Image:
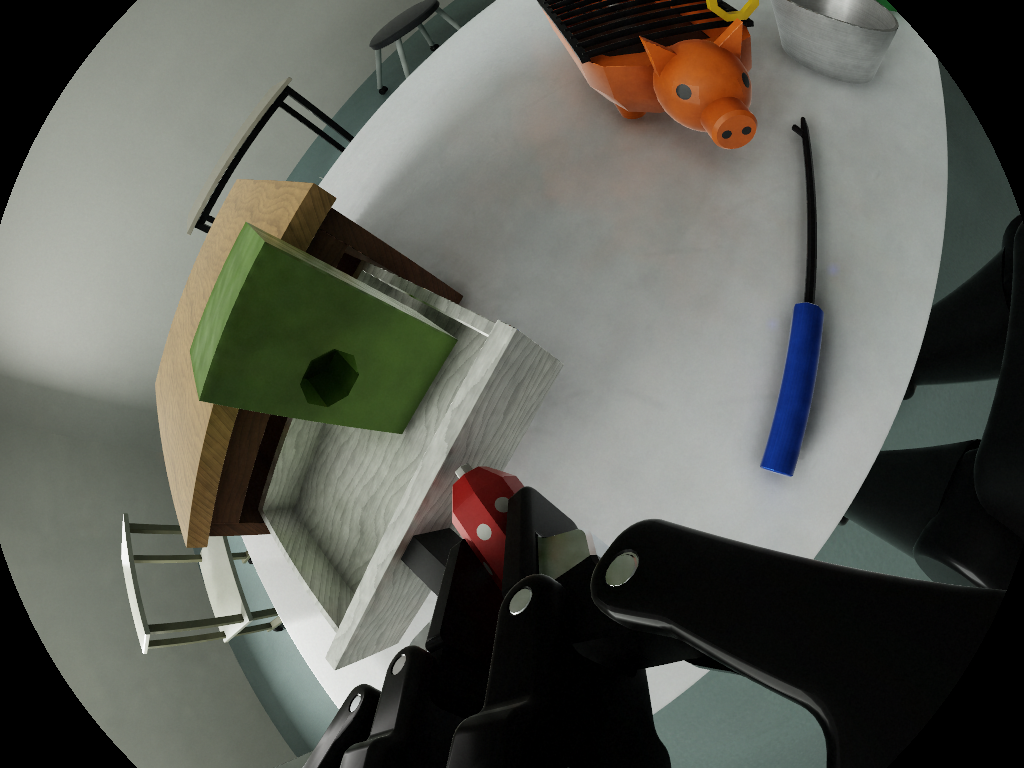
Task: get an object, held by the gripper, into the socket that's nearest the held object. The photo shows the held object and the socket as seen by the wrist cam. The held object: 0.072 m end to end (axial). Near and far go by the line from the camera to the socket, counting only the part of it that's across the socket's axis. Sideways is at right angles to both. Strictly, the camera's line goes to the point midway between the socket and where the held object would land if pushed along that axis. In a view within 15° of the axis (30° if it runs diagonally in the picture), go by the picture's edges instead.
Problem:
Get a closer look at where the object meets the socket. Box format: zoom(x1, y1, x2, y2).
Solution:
zoom(270, 240, 640, 610)
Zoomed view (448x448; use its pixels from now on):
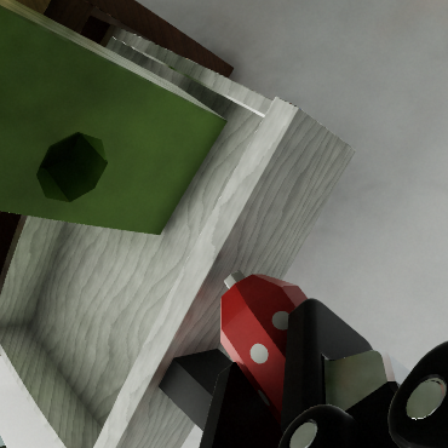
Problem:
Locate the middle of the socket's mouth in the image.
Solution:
(73, 168)
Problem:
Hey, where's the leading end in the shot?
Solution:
(232, 276)
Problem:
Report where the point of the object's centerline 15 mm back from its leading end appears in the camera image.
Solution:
(265, 323)
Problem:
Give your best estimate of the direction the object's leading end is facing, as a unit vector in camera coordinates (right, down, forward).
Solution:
[-0.58, -0.68, 0.45]
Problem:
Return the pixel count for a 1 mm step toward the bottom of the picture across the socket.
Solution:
3.3
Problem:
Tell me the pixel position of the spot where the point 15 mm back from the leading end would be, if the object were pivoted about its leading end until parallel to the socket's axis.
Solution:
(274, 314)
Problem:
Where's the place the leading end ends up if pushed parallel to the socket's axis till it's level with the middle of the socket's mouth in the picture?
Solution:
(121, 167)
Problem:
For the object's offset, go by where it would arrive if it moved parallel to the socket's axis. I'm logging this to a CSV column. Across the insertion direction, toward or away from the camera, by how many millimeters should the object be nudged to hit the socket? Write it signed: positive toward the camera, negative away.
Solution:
13.7
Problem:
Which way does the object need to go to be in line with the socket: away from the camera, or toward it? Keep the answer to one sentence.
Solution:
It needs to go toward the camera.
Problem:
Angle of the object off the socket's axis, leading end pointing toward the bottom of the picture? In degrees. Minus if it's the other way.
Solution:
-12
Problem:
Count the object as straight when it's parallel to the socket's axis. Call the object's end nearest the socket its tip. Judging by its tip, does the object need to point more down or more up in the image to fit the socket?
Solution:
down
